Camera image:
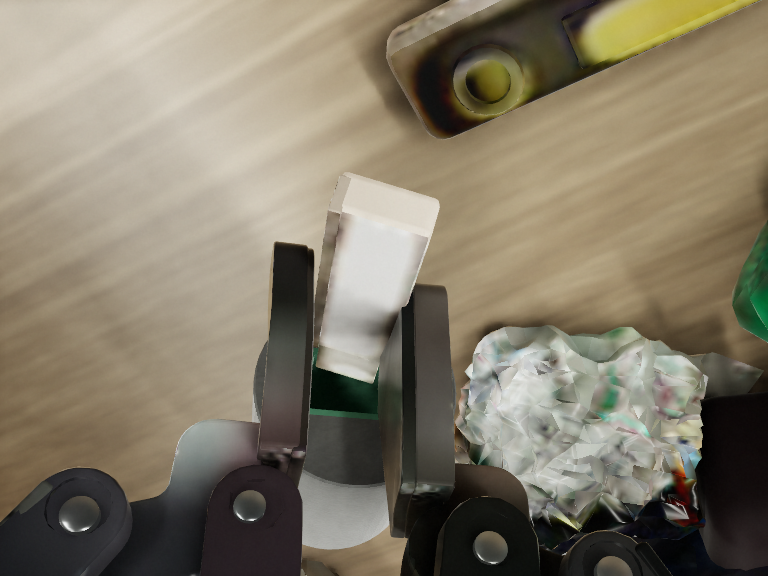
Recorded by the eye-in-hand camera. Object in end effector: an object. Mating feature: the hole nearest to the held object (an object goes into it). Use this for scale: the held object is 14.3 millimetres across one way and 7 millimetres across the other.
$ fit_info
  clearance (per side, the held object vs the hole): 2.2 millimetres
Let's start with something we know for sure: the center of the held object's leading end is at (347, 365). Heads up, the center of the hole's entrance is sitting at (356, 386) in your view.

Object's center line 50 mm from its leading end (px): (380, 233)
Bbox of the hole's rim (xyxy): [306, 353, 405, 419]
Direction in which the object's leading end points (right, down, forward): [-0.13, 0.45, 0.88]
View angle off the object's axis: 23 degrees
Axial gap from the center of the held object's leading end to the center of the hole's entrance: 8 mm
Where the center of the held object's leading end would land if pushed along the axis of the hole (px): (343, 380)
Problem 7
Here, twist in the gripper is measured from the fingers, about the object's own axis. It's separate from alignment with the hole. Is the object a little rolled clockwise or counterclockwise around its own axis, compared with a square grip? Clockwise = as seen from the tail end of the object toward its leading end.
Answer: Clockwise
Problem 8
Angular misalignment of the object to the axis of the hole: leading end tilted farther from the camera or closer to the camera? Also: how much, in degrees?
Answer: Farther, 1 degree
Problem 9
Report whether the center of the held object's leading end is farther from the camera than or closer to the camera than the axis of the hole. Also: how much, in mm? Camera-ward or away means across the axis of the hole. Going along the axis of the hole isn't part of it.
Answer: 0 mm
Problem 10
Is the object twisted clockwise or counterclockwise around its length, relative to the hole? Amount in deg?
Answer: Clockwise, 11 degrees
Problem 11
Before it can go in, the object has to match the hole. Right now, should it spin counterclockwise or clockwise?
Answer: counterclockwise
